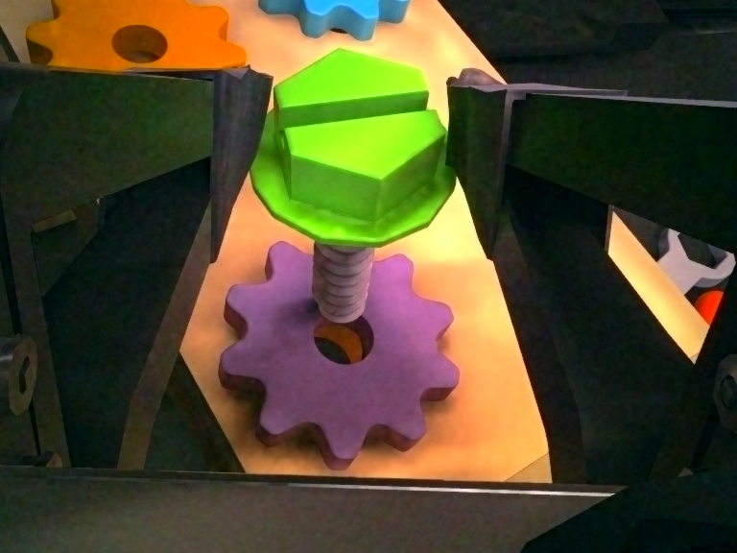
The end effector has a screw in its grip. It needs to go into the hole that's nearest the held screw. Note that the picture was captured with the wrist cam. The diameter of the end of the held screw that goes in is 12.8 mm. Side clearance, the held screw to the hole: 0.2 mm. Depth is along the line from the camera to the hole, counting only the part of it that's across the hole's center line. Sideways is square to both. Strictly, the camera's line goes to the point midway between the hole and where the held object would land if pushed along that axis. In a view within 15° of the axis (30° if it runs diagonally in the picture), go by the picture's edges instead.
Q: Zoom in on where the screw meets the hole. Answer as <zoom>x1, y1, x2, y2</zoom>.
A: <zoom>190, 160, 460, 430</zoom>
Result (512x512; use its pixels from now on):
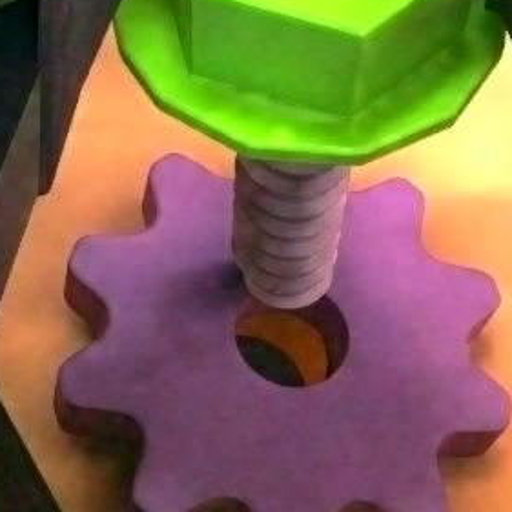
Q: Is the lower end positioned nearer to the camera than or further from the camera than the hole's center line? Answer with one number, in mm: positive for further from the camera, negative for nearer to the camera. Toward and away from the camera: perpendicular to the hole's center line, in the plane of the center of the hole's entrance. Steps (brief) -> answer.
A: Lower end at (286, 268), hole at (292, 332)
Gap along the axis ≈ 2.2 mm
Pushed straight in, it lands at (283, 277)
Its miss has a component of 47.1 px further from the camera
Scale that way ≈ 7.57 px/mm
Offset = 47.1 / 7.57 = 6.2 mm
=> 6.2
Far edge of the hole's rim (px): (312, 286)
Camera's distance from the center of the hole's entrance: 16.4 cm
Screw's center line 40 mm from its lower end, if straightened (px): (371, 66)
